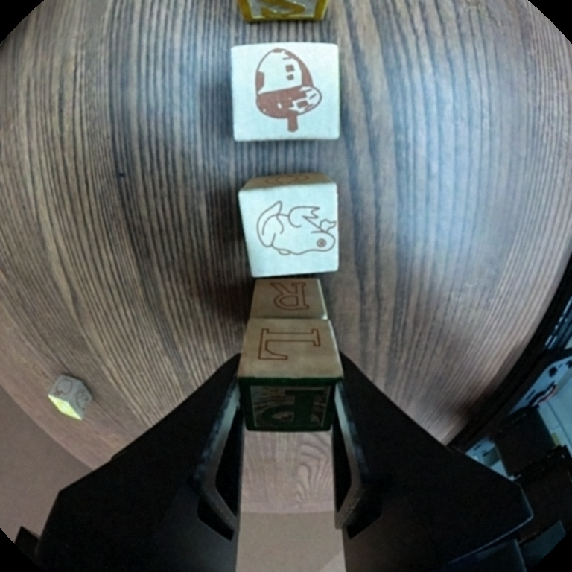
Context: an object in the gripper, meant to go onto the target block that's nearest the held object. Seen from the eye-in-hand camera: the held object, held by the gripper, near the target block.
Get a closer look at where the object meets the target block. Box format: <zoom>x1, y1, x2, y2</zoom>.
<zoom>200, 260, 390, 450</zoom>
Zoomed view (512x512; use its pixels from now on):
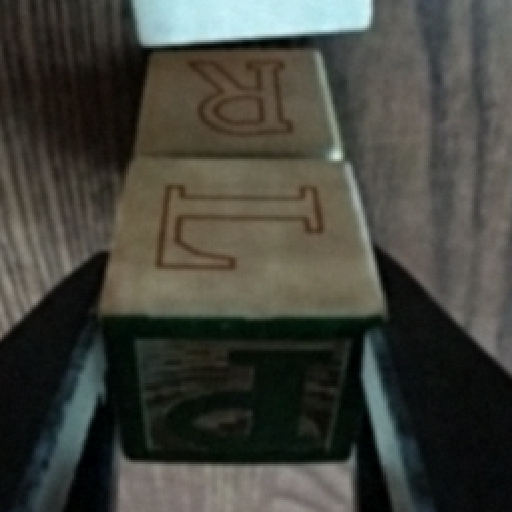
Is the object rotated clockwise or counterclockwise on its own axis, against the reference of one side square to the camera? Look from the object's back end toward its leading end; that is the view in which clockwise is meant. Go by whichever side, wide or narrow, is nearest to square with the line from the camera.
clockwise
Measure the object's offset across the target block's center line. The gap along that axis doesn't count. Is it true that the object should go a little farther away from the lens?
Yes
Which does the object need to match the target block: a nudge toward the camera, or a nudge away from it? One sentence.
It needs a nudge away from the camera.
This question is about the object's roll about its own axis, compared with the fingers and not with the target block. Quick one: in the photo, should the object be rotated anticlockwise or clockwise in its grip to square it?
It should be rotated anticlockwise in its grip.
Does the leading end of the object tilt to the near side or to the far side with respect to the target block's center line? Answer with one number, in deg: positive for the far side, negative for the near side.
5.3
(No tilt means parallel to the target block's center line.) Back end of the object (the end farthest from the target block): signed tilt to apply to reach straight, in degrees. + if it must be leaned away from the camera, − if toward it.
5.3°
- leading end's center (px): [238, 238]
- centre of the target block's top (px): [237, 231]
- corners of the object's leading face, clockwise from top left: [129, 152], [350, 154], [329, 308], [143, 307]
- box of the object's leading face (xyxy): [129, 152, 350, 308]
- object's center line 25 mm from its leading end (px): [240, 372]
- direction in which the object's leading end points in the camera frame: [0.00, -0.45, 0.89]
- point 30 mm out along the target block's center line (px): [239, 403]
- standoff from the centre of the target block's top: 3.2 mm
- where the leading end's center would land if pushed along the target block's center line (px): [238, 223]
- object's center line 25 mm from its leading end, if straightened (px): [240, 383]
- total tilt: 5.3°
